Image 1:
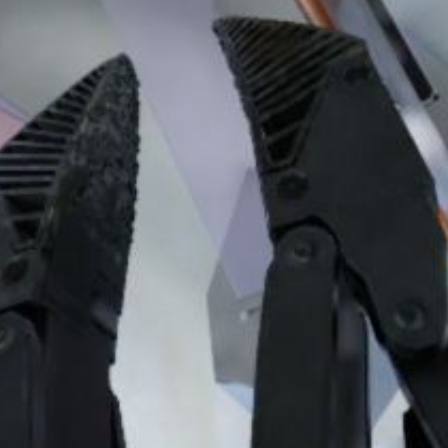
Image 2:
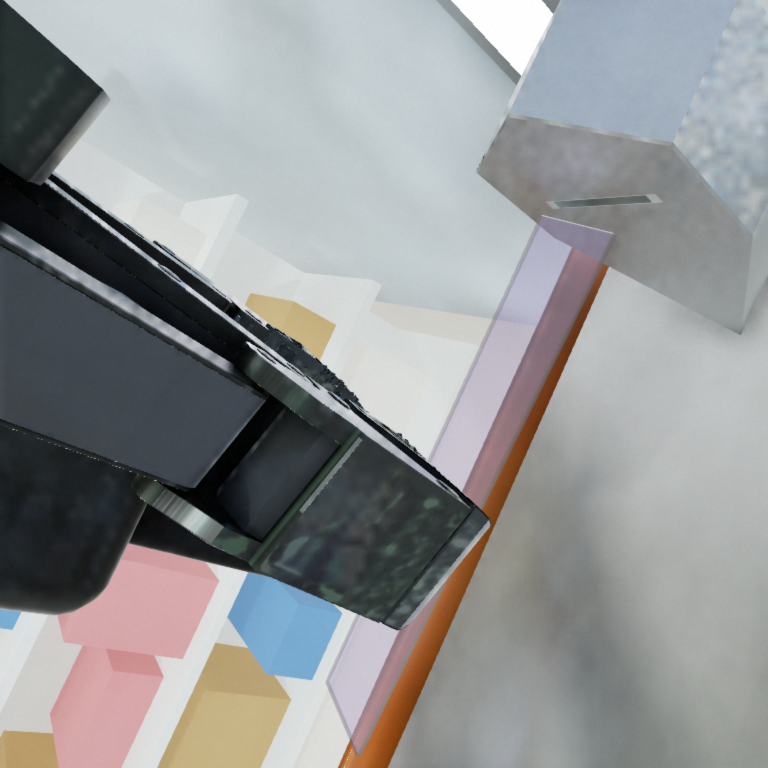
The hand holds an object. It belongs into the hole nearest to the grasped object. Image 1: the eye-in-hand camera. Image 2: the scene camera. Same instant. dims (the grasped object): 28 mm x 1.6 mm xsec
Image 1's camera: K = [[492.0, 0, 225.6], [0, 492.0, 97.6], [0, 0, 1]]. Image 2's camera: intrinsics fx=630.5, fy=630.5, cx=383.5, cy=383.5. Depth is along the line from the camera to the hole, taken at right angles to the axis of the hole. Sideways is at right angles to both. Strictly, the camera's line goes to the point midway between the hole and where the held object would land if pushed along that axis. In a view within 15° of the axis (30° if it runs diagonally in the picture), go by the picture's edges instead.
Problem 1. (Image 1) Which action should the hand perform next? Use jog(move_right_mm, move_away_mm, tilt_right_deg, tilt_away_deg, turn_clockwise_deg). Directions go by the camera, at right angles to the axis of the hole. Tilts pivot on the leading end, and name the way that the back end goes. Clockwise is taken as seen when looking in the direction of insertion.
jog(-1.1, 2.7, -15, -5, 1)
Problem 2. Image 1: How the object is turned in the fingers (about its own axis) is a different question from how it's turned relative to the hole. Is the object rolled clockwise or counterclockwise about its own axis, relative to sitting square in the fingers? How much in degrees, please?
Counterclockwise, 6°
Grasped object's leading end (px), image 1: (277, 286)
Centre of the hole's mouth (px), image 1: (282, 295)
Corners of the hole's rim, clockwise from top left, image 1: (246, 310), (317, 273), (319, 279), (247, 318)
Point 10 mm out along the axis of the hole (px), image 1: (268, 279)
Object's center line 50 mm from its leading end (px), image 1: (225, 163)
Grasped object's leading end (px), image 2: (576, 224)
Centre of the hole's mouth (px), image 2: (599, 202)
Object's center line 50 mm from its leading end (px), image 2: (492, 399)
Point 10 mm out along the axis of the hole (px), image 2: (582, 237)
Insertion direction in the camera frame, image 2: [0.43, -0.90, 0.05]
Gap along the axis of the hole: 7.4 mm
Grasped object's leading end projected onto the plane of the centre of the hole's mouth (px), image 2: (588, 198)
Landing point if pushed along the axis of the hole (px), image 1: (288, 297)
